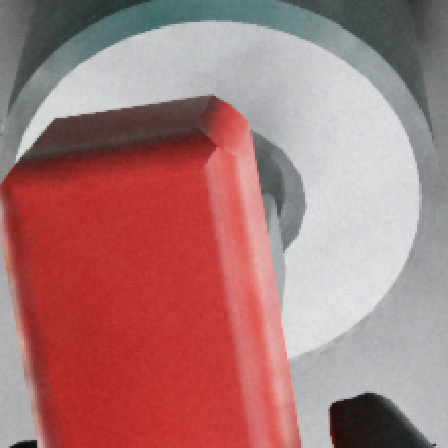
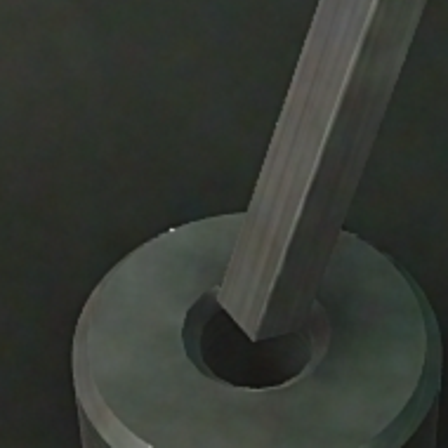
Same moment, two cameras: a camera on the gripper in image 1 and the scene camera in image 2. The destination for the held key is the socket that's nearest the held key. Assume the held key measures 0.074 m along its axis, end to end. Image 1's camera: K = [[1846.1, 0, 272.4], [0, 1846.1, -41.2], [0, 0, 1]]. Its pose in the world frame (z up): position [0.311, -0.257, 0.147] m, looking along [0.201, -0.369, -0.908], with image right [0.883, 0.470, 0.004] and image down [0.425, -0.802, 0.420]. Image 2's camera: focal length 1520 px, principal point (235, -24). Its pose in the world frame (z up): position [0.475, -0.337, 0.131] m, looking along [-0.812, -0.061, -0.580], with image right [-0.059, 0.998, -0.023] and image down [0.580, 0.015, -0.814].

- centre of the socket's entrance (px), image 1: (216, 203)
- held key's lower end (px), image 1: (239, 238)
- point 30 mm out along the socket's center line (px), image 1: (208, 397)
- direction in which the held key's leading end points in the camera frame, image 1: [0.03, -0.08, 1.00]
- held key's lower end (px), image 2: (258, 316)
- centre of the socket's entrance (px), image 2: (256, 331)
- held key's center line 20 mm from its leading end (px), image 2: (310, 174)
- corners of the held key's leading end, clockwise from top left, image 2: (212, 300), (265, 289), (305, 332), (251, 346)
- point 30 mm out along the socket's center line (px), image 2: (252, 141)
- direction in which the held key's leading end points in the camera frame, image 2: [-0.27, 0.87, 0.41]
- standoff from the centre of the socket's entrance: 5.2 mm
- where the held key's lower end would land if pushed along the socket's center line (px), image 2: (259, 347)
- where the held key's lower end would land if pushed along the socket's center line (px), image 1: (240, 209)

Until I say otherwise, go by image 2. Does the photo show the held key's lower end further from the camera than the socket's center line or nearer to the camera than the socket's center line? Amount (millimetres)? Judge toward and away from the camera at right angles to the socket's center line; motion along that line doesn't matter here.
2.4 mm nearer

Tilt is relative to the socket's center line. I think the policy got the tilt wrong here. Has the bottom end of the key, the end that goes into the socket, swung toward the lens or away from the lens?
toward

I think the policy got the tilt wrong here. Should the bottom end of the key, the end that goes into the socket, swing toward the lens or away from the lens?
away

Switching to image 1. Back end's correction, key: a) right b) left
a

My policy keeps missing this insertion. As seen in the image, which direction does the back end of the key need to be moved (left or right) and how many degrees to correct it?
Right, 3 degrees
